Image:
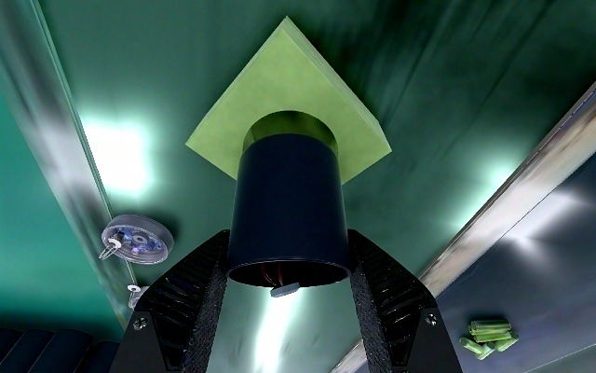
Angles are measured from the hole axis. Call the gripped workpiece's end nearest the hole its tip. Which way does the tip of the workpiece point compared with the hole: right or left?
Left

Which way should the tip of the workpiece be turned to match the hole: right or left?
Right

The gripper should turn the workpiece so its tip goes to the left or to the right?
So the tip goes to the right.

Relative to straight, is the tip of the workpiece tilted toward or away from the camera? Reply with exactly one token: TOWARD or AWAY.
TOWARD

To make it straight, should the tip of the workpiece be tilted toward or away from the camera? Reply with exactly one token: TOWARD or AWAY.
AWAY
